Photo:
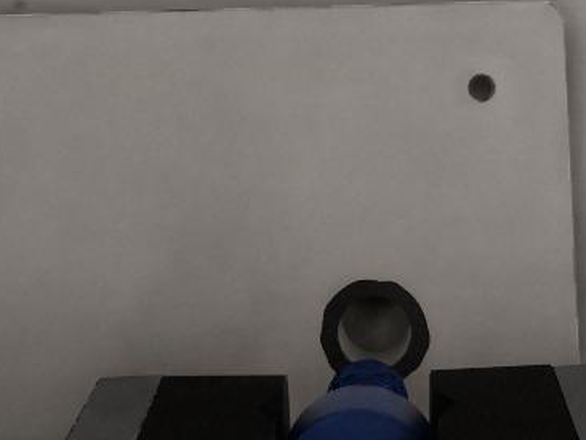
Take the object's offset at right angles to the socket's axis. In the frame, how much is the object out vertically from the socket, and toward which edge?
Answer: 2.2 mm, toward the bottom edge
